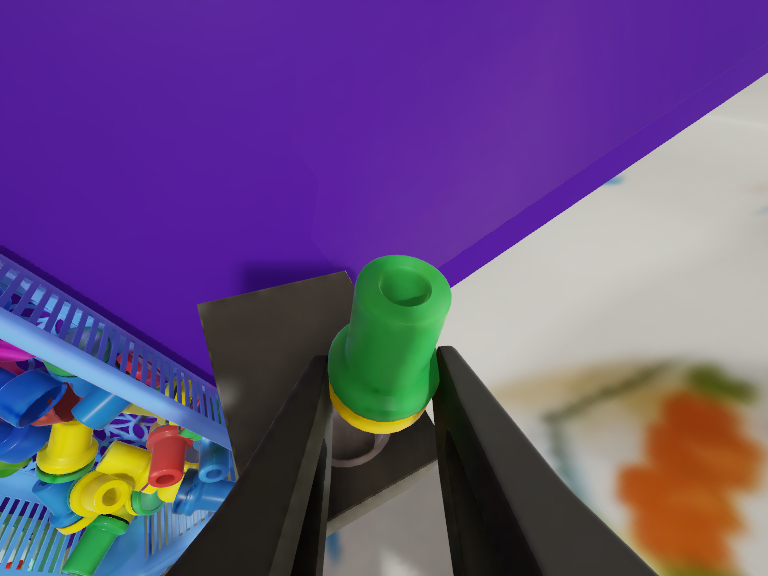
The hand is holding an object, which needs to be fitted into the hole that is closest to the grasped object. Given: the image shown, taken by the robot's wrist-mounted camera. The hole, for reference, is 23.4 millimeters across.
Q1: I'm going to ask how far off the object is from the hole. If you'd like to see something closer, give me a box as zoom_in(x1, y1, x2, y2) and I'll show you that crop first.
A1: zoom_in(200, 250, 490, 540)
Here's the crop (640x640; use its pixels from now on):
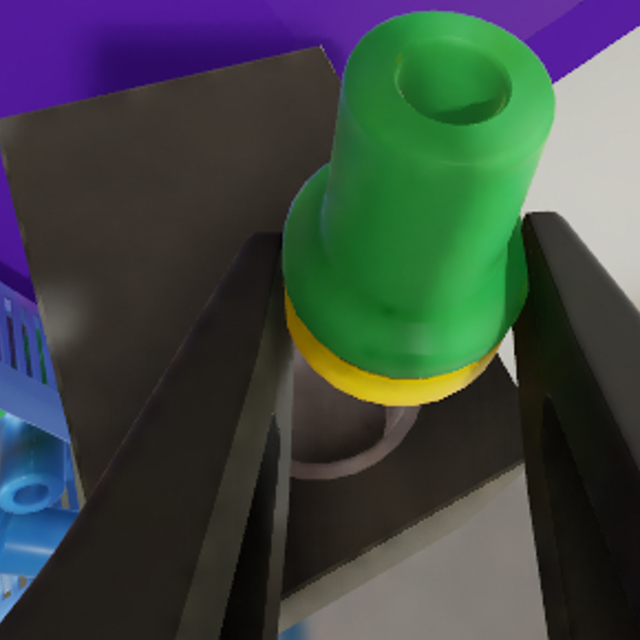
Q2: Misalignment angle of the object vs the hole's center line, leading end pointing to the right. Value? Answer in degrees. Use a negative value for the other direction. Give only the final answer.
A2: +4
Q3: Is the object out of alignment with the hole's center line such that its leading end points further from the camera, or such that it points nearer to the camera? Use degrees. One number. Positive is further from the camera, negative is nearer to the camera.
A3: 0
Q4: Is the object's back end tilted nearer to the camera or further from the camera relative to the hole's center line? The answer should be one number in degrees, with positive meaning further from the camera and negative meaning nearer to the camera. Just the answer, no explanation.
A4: 0
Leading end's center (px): [396, 293]
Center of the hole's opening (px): [319, 359]
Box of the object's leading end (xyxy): [282, 199, 505, 407]
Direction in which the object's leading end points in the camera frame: [-0.14, 0.68, 0.72]
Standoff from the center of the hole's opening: 21.8 mm
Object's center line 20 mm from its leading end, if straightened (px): [444, 181]
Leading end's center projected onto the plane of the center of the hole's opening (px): [360, 374]
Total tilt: 4°
